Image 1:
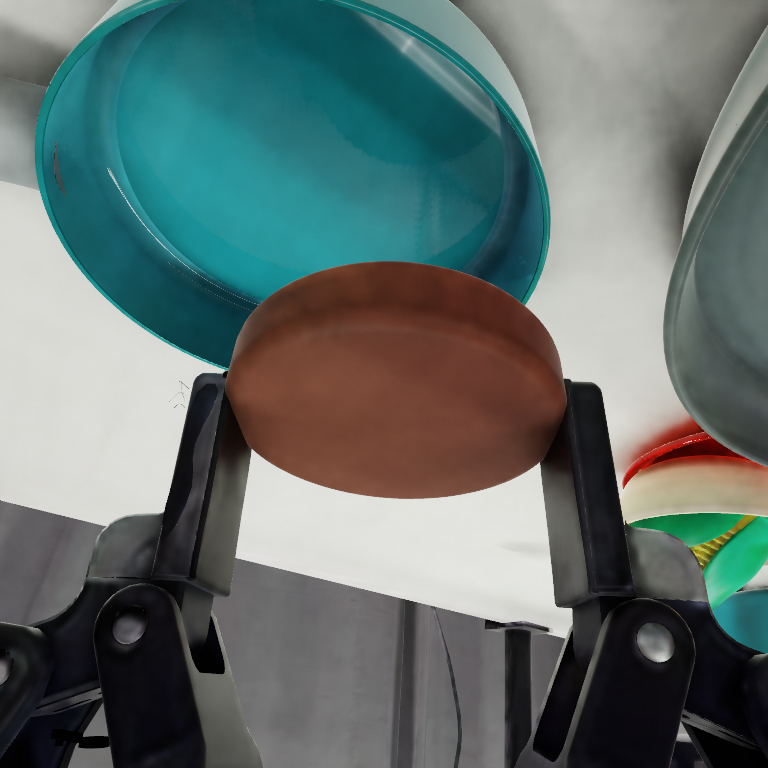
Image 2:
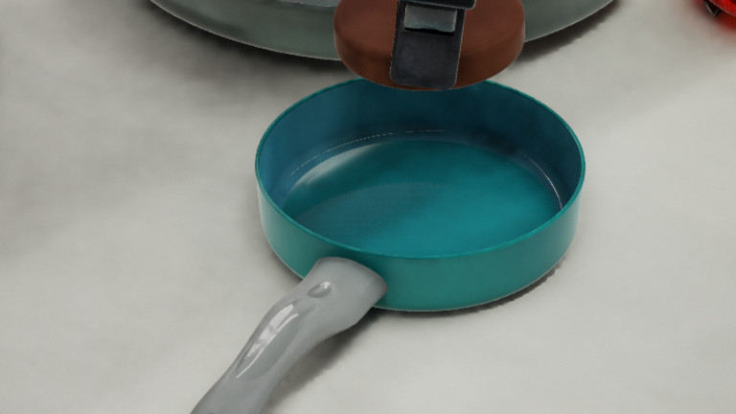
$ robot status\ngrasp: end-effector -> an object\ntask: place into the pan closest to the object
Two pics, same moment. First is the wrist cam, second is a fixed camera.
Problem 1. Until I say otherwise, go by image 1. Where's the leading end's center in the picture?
(398, 375)
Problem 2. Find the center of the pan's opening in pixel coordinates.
(300, 258)
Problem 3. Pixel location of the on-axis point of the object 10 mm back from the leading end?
(396, 417)
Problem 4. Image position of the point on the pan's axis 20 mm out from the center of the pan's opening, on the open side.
(287, 324)
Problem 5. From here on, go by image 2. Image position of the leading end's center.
(429, 43)
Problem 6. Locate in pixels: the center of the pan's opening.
(420, 159)
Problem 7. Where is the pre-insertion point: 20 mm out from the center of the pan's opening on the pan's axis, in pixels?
(420, 111)
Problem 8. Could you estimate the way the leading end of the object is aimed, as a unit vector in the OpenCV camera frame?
[0.04, 0.82, 0.57]
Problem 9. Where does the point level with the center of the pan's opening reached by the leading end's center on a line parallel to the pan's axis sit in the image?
(428, 120)
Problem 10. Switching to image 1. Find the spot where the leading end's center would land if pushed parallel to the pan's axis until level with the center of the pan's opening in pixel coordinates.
(404, 264)
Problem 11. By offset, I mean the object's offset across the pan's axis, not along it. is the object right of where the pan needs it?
yes
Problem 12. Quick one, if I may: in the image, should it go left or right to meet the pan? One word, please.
left
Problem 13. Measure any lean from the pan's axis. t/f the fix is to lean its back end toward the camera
false
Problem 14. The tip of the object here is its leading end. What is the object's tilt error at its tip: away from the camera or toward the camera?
The tip is off by 2° away from the camera.
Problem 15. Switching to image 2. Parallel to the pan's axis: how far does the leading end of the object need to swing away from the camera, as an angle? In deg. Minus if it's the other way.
0
